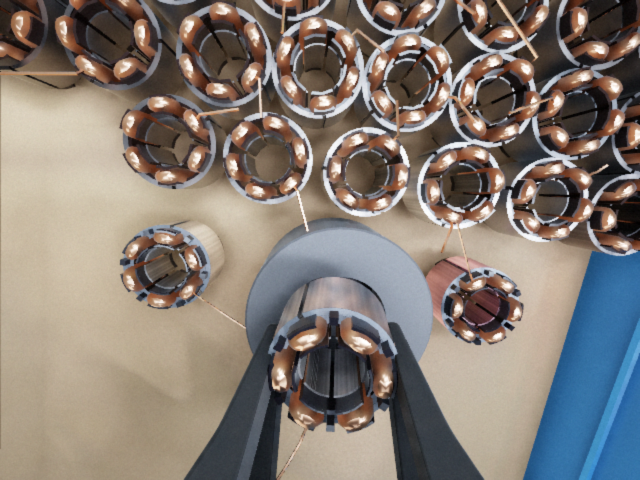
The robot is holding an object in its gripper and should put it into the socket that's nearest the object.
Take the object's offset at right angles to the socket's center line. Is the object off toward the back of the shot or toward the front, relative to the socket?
Toward the front

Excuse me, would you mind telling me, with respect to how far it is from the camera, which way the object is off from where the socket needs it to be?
Too near the camera

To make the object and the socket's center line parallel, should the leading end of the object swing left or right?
Left

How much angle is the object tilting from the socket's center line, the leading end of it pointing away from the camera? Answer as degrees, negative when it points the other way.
-3

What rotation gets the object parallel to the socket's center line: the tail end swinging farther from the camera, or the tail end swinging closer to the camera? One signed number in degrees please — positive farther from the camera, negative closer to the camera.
-3
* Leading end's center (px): (333, 319)
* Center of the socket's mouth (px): (340, 321)
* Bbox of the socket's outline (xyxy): [294, 277, 385, 363]
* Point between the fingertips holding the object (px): (332, 330)
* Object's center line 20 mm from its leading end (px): (332, 351)
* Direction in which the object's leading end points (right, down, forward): [0.06, -0.24, 0.97]
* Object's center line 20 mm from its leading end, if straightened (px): (339, 347)
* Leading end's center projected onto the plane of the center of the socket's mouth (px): (331, 307)
